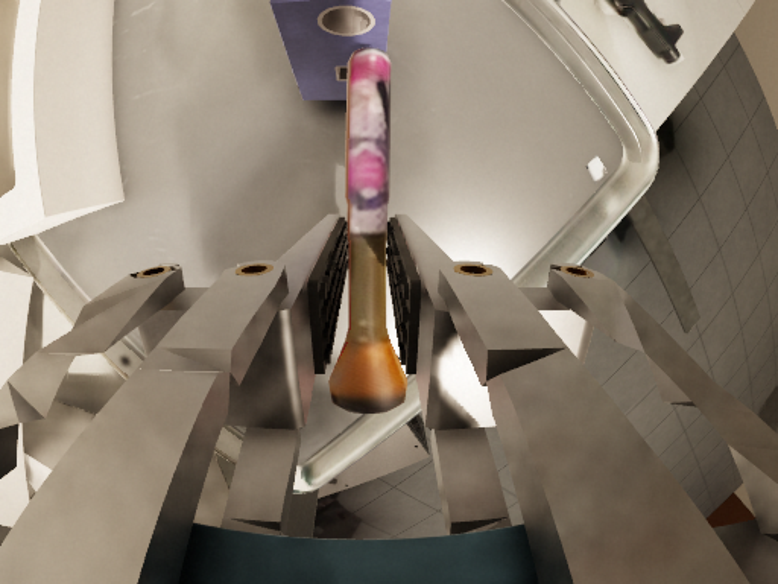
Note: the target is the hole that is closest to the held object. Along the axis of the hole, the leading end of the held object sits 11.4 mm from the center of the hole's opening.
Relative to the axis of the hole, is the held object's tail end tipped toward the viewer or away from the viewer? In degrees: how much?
10° away
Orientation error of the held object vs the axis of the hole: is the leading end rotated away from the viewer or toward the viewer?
toward
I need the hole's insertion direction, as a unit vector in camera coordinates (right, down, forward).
[0.03, -1.00, -0.02]
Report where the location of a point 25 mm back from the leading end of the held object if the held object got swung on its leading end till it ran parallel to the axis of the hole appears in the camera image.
[366, 107]
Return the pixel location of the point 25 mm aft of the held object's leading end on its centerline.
[368, 111]
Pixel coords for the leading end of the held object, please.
[369, 53]
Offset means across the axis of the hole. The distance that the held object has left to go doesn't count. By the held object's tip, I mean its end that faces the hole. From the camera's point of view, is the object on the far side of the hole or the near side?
The far side
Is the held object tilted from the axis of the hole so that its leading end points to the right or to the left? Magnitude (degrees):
2° left
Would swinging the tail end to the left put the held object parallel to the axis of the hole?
yes
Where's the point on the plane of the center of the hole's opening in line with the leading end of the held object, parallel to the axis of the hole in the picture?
[371, 32]
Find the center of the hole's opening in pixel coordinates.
[346, 21]
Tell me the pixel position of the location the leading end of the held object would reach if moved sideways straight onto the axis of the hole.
[343, 42]
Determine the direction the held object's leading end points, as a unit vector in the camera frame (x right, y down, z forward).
[0.01, -0.98, -0.19]
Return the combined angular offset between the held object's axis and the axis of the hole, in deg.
10
